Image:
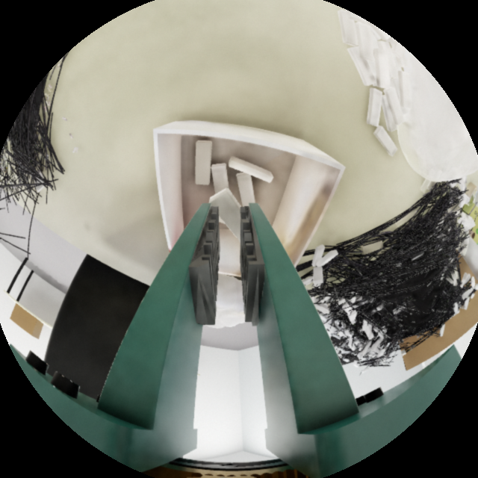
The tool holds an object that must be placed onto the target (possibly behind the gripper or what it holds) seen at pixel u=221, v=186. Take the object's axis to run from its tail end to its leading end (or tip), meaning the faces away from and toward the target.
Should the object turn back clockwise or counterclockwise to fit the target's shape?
clockwise
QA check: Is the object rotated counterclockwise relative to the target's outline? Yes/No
Yes
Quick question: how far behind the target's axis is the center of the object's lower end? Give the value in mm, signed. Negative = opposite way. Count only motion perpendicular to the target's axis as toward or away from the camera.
-5.5
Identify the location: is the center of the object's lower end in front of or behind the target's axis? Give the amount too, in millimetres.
5.5 mm in front
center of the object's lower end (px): (236, 216)
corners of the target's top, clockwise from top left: (210, 166), (225, 164), (230, 203), (217, 205)
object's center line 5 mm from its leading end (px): (236, 222)
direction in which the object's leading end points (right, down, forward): [-0.04, -0.65, 0.76]
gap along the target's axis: 46.3 mm
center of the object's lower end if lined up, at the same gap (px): (217, 224)
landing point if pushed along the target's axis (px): (234, 179)
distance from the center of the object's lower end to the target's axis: 11.0 mm
